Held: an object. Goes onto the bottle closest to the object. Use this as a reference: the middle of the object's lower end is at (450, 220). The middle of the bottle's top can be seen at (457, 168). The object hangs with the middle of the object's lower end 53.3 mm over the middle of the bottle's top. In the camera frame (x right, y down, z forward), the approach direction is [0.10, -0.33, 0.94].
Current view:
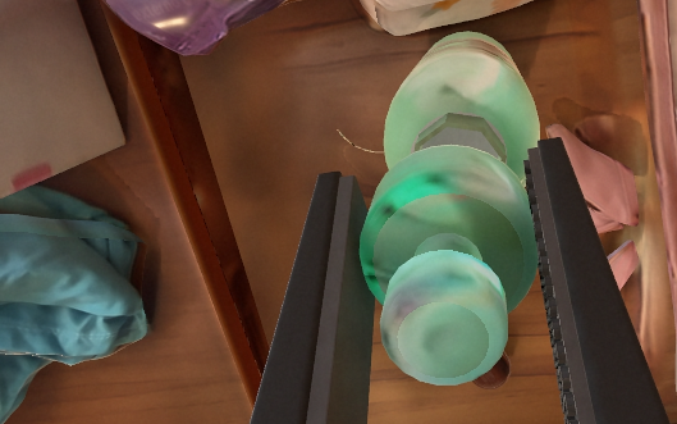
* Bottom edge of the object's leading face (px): (448, 290)
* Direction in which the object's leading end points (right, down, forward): [0.08, -0.42, 0.91]
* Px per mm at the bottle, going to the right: 3.5
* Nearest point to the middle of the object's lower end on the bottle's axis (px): (448, 235)
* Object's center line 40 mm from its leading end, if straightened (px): (438, 311)
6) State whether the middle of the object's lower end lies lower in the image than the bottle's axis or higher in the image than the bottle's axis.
Higher
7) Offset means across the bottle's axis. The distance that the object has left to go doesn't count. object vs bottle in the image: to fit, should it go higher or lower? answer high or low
low
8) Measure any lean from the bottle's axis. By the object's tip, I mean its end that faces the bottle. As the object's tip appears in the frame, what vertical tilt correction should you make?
Tip tilted down
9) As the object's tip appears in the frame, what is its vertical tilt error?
Tip tilted up
